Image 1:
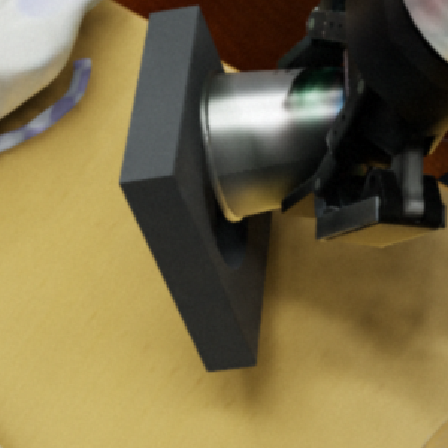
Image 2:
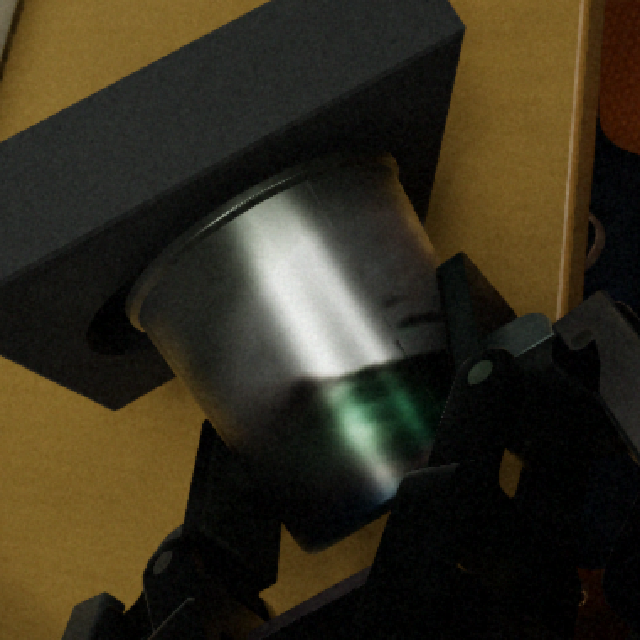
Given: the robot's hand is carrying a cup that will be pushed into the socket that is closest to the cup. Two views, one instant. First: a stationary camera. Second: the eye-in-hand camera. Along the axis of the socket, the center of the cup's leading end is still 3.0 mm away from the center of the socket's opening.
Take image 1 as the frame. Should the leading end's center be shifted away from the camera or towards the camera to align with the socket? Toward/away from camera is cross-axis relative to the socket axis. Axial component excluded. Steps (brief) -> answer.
Image 1: leading end at [223, 146], socket at [225, 193]
Image 2: leading end at [265, 242], socket at [220, 278]
Let g be the gap along the axis, d the offset away from image 1's camera, and s the offset downward in image 1
s ≈ -20.9 mm
In image 1 it looks 2.2 mm out along the axis: 0.96 g + 0.27 d = 2.2
In image 2 it looks 12.5 mm across the axis (right is positive): 0.73 d - 0.68 s = 12.5
Solving: g = 3.0 mm, d = -2.3 mm
Answer: away

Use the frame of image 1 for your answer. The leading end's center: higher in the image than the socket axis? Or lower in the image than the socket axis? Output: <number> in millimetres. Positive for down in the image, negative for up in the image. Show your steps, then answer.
Leading end at [223, 146], socket at [225, 193]
Gap along the axis ≈ 3.0 mm
Pushed straight in, it lands at [216, 147]
Its miss has a component of 46.7 px up in the image
Scale that way ≈ 2.23 px/mm
Offset = 46.7 / 2.23 = 20.9 mm
Answer: -20.9
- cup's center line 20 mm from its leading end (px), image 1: [266, 139]
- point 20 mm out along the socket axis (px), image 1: [268, 186]
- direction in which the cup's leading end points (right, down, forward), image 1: [-0.97, 0.15, 0.21]
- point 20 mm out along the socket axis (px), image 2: [261, 349]
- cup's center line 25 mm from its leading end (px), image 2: [322, 336]
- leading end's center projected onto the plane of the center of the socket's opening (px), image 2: [258, 231]
